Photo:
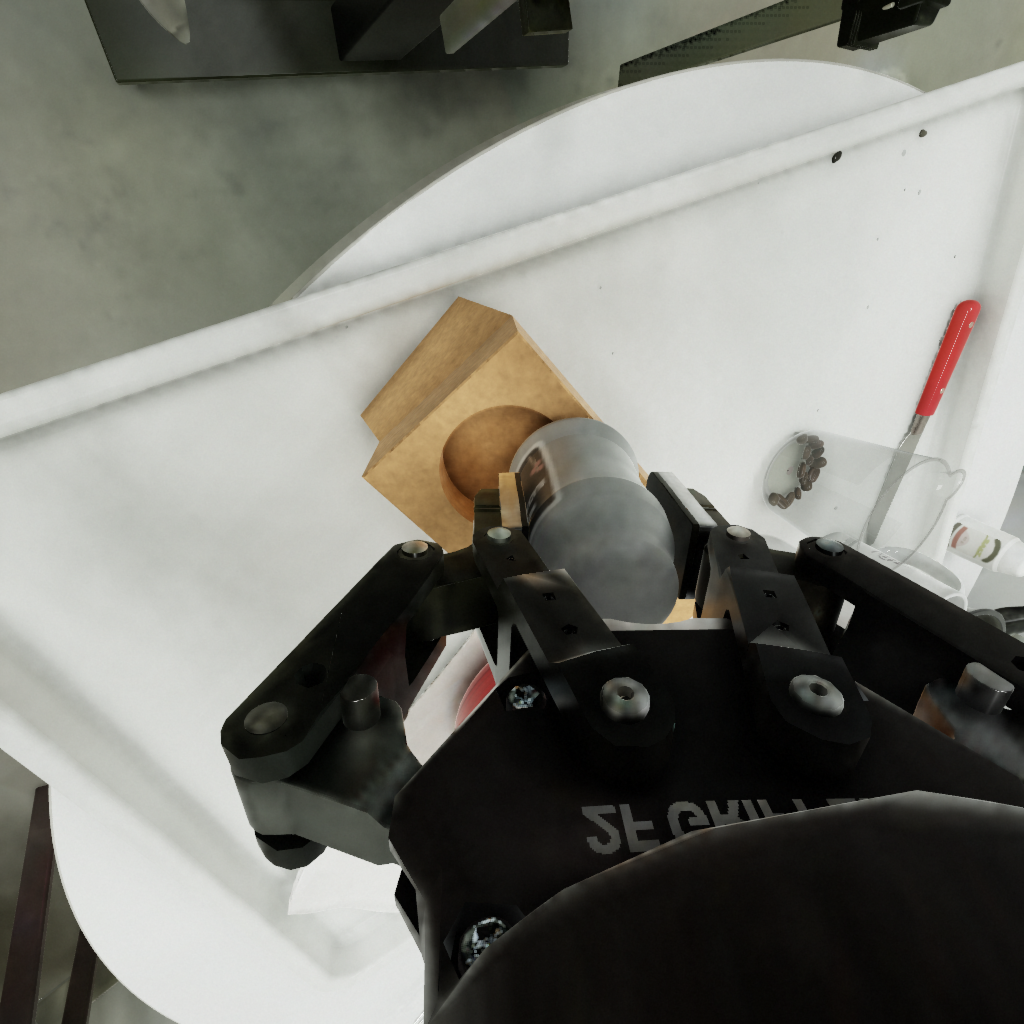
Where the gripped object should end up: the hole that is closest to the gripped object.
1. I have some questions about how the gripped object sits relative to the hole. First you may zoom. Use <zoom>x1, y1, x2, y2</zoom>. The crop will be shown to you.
<zoom>350, 320, 810, 780</zoom>
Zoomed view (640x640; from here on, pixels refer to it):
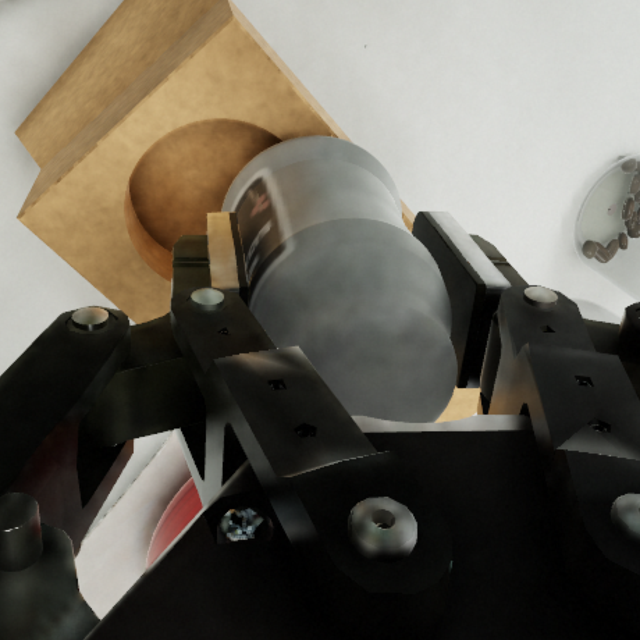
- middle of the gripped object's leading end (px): [309, 222]
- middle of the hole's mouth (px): [219, 211]
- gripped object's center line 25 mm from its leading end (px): [327, 267]
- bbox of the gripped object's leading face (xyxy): [219, 134, 399, 301]
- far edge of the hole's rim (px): [239, 291]
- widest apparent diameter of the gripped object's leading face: 182 px
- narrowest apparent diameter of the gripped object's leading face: 163 px
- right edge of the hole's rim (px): [311, 189]
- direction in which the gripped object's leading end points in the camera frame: [-0.06, -0.44, 0.89]
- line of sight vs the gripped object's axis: 25 degrees
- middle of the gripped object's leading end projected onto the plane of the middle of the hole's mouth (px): [307, 215]
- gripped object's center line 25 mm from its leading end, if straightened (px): [326, 268]

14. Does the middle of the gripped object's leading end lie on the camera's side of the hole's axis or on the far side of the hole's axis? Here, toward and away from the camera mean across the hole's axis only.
far side

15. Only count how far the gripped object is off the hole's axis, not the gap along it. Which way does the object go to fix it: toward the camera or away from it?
Toward the camera, 6.5 mm.
